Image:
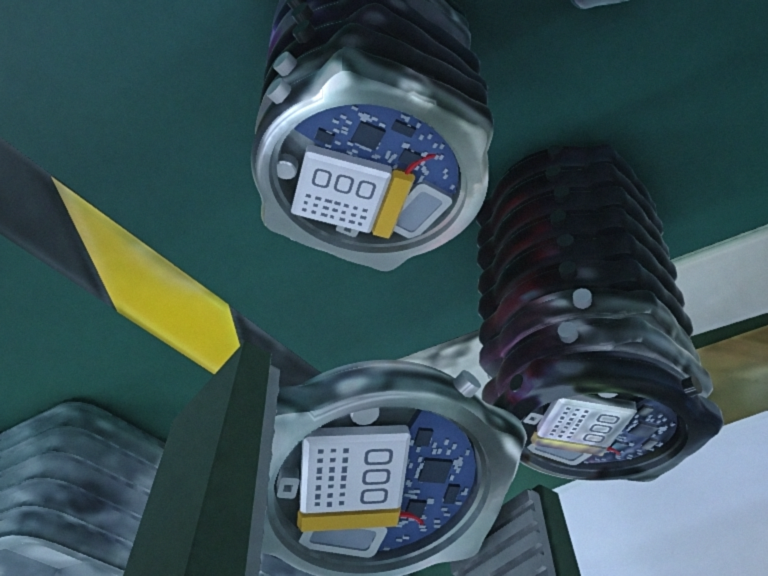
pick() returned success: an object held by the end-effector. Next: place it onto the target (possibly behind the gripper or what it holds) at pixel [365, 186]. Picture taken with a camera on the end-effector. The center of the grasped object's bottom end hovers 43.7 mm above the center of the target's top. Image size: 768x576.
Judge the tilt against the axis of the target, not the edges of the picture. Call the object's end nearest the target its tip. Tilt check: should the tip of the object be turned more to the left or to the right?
right
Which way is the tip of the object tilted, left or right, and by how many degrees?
Left, 12 degrees
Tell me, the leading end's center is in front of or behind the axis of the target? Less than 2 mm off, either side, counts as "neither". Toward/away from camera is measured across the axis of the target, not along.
Behind
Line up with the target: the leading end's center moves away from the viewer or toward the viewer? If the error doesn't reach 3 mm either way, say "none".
Toward
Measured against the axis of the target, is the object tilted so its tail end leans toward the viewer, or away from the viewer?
Toward
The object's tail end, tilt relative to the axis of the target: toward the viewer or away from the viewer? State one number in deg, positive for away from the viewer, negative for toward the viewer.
-21
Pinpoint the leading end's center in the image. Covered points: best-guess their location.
[372, 456]
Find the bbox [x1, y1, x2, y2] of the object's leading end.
[249, 357, 490, 541]
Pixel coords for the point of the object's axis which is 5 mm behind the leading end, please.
[376, 476]
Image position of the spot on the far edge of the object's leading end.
[368, 541]
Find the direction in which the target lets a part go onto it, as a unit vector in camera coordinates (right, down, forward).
[0.09, -0.77, 0.64]
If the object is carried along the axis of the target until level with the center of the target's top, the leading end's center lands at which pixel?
[393, 270]
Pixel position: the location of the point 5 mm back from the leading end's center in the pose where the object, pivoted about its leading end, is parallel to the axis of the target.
[369, 482]
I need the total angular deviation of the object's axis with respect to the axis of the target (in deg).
24
